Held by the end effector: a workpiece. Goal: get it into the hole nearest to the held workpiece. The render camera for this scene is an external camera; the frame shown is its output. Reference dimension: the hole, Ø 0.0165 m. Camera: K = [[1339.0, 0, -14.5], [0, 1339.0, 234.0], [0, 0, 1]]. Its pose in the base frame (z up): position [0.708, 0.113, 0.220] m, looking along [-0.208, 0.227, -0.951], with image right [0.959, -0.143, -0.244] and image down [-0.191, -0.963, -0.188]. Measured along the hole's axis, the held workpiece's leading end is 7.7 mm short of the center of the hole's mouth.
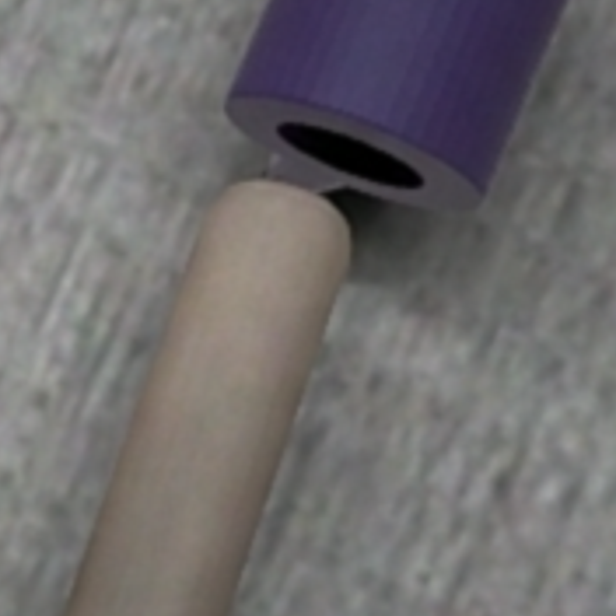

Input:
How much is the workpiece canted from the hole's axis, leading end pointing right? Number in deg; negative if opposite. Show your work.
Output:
Leading end at (291, 194)
30 mm back along its center line: (199, 478)
If it were straight, that would be at (174, 468)
The difference has a component of 26.7 px right
At about 10.31 px/mm, that's 26.7 / 10.31 = 2.6 mm
Its rear end leans asin(2.6 / 30) = 5° that way, so its leading end points left
=> -5
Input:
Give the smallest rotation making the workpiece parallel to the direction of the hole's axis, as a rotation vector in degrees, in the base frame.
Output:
[1, -1, -5]
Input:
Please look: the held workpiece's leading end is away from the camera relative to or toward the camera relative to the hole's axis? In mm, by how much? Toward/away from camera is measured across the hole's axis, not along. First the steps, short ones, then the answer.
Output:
Leading end at (291, 194), hole at (349, 156)
Gap along the axis ≈ 7.7 mm
Pushed straight in, it lands at (321, 125)
Its miss has a component of 18.7 px toward the camera
Scale that way ≈ 2.3 px/mm
Offset = 18.7 / 2.3 = 8.1 mm
=> toward, 8.1 mm
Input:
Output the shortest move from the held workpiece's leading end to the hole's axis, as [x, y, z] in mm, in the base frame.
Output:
[2.6, -1.7, -8.5]
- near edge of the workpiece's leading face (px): (296, 180)
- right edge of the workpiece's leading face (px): (352, 213)
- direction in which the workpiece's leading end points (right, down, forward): [0.33, -0.94, 0.12]
